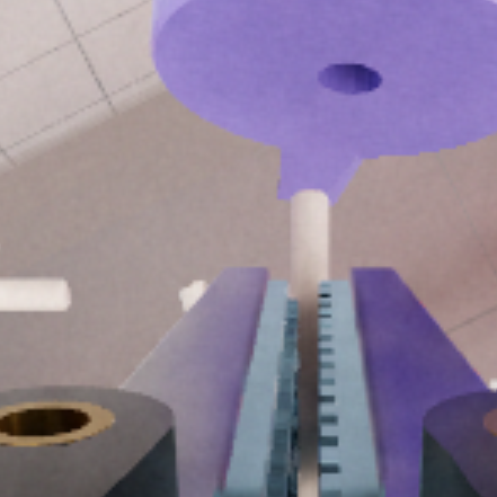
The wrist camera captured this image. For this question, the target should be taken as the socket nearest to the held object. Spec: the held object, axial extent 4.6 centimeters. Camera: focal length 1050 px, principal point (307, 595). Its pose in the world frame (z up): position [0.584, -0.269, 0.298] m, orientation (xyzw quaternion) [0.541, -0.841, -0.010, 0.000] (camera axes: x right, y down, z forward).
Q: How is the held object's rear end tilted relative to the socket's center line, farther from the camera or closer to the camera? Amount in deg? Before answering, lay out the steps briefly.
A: If it were straight, the held object would be seen about 70° from end-on
It's seen about 69° from end-on
Its rear end leans 70 - 69 = 1° closer to the camera, so its leading end points farther from the camera
Final answer: 1 deg closer
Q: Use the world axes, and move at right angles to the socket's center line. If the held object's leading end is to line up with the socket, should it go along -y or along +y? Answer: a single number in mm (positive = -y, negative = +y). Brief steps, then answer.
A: Move right ≈ 3.6 mm, along [-0.47, -0.88, -0.02]
Move farther from the camera ≈ -3.8 mm, along [0.01, 0.01, -1.00]
y: 3.6 × -0.88 + -3.8 × 0.01 = -3.2 mm
Final answer: +3.2
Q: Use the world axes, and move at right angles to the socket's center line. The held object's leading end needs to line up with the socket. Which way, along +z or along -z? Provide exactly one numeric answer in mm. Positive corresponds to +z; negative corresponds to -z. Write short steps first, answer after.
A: Move right ≈ 3.6 mm, along [-0.47, -0.88, -0.02]
Move farther from the camera ≈ -3.8 mm, along [0.01, 0.01, -1.00]
z: 3.6 × -0.02 + -3.8 × -1.0 = 3.7 mm
Final answer: +3.7
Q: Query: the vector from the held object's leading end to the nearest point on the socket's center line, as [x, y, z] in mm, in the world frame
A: [-1.7, -3.2, 3.8]
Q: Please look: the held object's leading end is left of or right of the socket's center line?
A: Left
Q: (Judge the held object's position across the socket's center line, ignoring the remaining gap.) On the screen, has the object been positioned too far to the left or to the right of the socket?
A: It has been positioned too far to the left.
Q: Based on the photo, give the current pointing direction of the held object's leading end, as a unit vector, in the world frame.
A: [0.91, -0.42, -0.03]
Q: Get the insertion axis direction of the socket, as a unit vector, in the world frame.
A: [0.88, -0.47, 0.00]
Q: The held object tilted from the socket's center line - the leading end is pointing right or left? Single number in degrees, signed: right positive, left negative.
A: -3
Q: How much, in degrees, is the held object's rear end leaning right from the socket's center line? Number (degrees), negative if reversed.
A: +3
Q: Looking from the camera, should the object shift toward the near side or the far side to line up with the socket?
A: Near side
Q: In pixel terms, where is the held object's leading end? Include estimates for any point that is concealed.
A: (310, 194)
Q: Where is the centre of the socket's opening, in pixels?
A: (349, 79)
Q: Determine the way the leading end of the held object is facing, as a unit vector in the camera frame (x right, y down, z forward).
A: [0.00, -1.00, 0.01]
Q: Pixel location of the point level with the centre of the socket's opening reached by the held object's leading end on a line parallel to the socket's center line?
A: (316, 93)
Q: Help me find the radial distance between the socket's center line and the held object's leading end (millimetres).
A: 5.2
